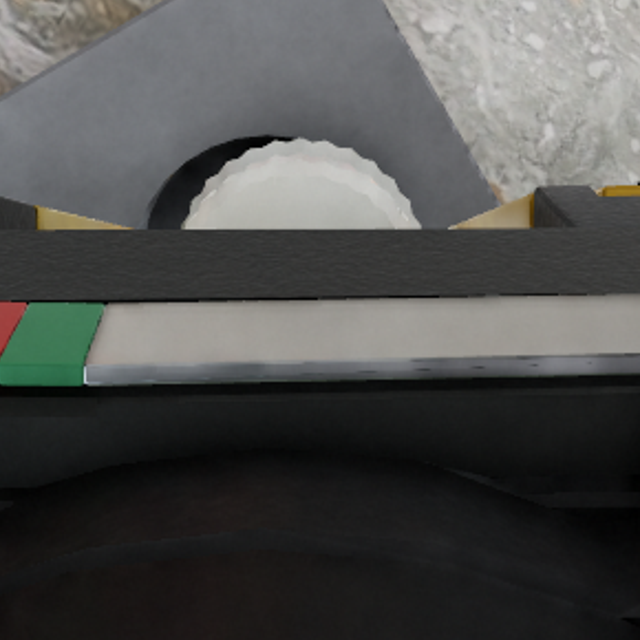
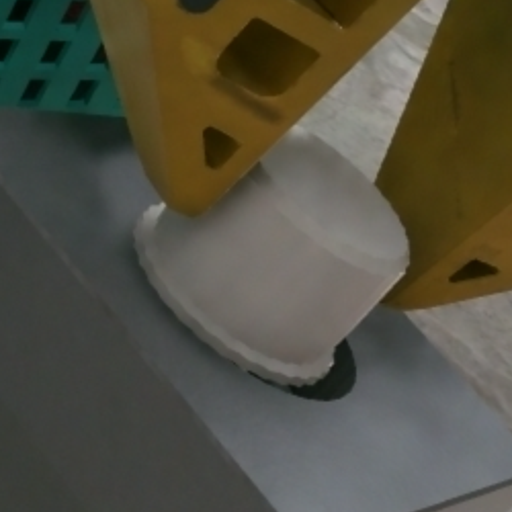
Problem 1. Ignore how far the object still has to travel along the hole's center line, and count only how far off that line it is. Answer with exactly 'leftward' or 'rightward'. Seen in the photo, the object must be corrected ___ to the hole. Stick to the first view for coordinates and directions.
leftward

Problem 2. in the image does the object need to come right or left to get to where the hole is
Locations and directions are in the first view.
left

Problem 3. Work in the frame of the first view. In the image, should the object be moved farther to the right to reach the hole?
No

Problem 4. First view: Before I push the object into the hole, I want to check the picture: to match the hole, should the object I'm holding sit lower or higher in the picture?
lower

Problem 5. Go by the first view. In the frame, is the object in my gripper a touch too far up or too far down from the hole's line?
up
